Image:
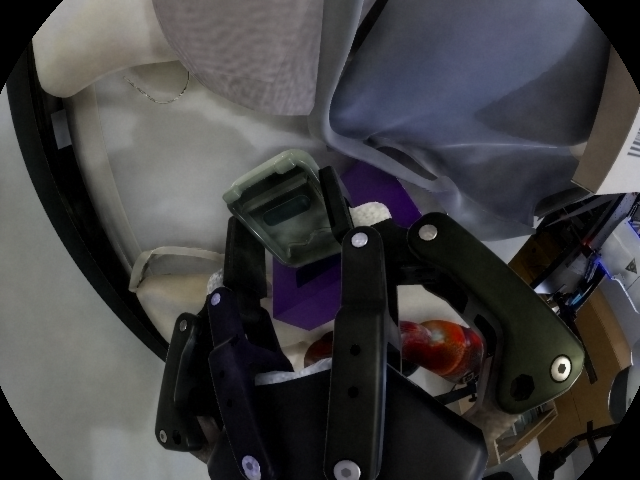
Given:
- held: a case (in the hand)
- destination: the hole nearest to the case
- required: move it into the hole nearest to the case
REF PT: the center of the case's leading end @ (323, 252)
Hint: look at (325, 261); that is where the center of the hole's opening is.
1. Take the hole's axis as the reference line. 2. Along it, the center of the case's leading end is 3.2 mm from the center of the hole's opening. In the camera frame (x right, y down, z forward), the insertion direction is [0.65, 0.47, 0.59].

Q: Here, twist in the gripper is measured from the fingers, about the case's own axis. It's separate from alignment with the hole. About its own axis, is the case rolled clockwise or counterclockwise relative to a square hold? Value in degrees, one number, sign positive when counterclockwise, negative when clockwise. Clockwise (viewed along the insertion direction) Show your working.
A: Across its leading end, its midline runs from (296, 262) to (352, 241)
Square in the fingers, that would run from (296, 264) to (351, 239)
So it's rolled about 5° clockwise
Answer: -5
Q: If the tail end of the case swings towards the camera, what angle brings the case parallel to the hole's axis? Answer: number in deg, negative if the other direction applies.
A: -3
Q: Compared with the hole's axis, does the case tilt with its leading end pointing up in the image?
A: no
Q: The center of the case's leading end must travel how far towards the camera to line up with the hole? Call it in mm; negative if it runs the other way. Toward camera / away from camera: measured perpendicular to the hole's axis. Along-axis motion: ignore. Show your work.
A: Leading end at (323, 252), hole at (325, 261)
Gap along the axis ≈ 3.2 mm
Pushed straight in, it lands at (327, 254)
Its miss has a component of 2.2 px away from the camera
Scale that way ≈ 1.2 px/mm
Offset = 2.2 / 1.2 = 1.8 mm
Answer: +1.8
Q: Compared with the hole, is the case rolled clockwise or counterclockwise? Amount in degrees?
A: 5 degrees clockwise
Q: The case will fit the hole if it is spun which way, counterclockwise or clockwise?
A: counterclockwise
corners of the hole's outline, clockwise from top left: (295, 271), (355, 231), (361, 248), (297, 289)
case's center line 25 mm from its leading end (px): (298, 220)
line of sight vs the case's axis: 49 degrees
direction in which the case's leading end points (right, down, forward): [0.48, 0.63, 0.61]
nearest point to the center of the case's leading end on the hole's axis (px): (321, 258)
